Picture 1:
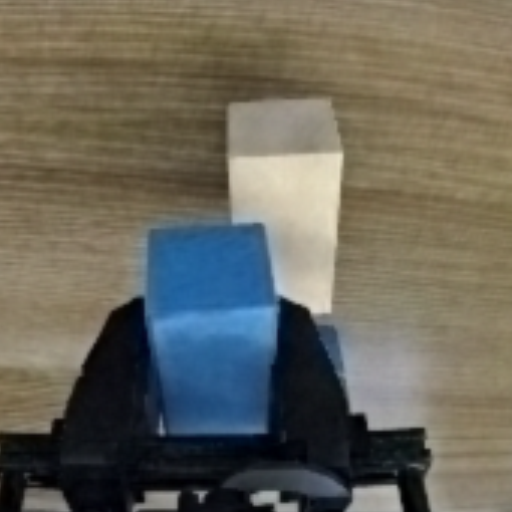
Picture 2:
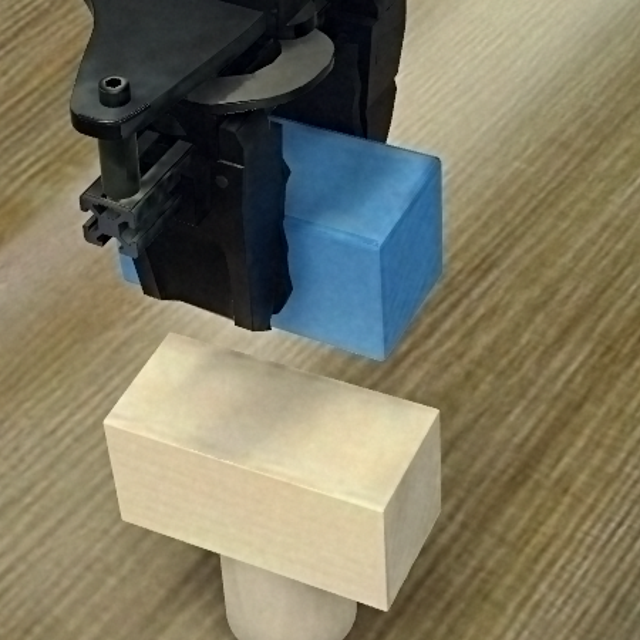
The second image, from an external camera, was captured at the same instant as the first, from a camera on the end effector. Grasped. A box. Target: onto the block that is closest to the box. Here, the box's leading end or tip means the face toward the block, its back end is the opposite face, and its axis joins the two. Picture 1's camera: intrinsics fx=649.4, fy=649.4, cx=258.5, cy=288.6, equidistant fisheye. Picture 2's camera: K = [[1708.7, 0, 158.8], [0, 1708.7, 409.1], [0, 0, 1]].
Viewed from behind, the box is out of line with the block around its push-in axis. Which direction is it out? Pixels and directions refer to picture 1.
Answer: Clockwise
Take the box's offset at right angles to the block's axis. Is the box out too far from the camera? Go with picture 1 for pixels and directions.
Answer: Yes
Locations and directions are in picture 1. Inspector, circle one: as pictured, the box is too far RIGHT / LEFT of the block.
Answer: Left
